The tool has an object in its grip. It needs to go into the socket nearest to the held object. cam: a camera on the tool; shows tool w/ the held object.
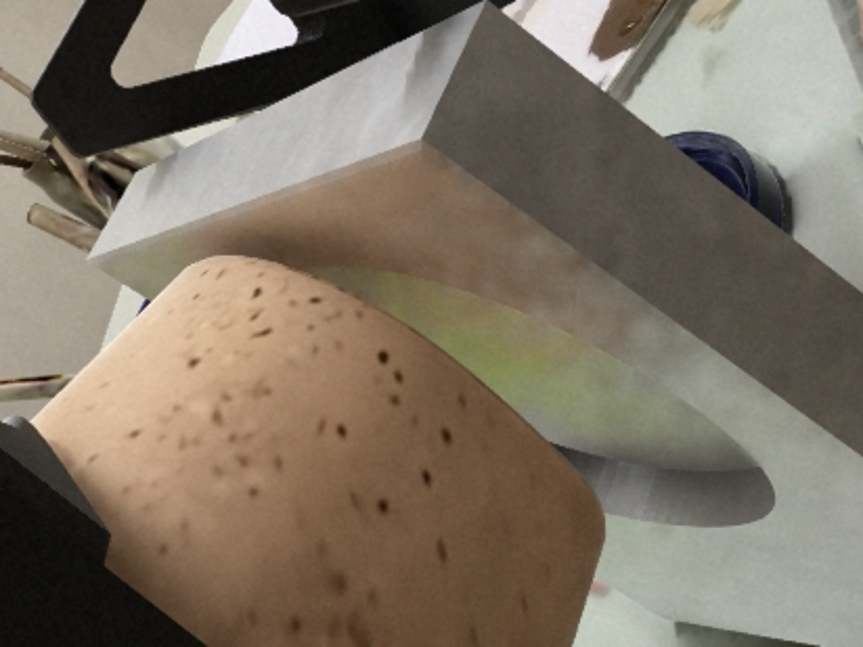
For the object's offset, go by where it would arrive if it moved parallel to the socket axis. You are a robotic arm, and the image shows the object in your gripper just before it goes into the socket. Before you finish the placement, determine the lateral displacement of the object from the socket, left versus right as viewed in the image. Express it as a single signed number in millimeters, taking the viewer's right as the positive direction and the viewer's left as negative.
-16.9 mm
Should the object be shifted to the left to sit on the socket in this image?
No
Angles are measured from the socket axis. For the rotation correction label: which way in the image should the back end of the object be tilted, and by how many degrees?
Right, 8°
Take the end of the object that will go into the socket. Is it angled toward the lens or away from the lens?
Away from the lens
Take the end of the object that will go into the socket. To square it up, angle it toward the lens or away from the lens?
Toward the lens
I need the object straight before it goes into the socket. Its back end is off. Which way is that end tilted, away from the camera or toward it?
Toward the camera.
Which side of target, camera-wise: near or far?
Near.
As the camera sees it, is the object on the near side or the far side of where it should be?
the near side
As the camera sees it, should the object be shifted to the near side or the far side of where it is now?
the far side
